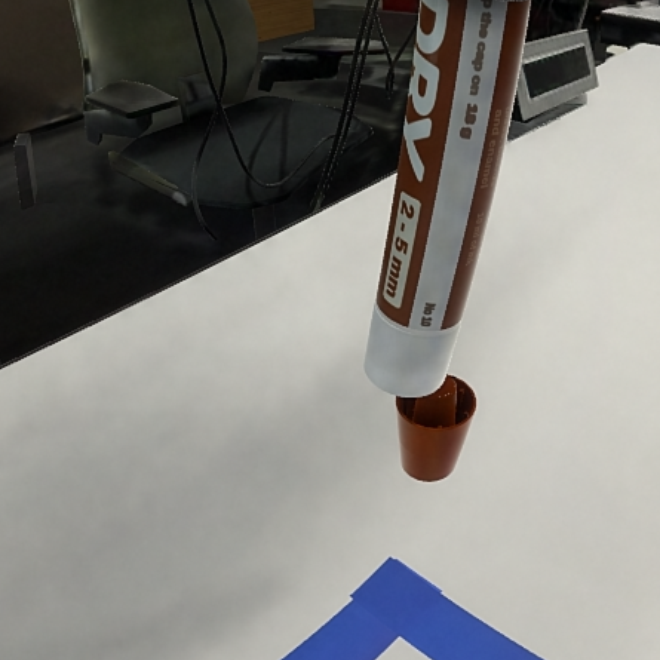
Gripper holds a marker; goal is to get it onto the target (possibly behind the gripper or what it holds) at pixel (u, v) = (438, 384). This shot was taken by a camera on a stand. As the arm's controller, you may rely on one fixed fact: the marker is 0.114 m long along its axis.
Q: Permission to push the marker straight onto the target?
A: Not yet. Tilt the marker's top 8° left, pivoting on its leading end. Move the marker 8 mm right and 5 mm to the far side. Then slide it straight on.
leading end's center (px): (404, 369)
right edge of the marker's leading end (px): (445, 375)
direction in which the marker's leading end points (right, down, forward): [-0.07, 0.91, 0.42]
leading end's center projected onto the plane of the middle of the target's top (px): (402, 399)
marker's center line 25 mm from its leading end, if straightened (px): (408, 270)
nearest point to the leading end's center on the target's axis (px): (441, 354)
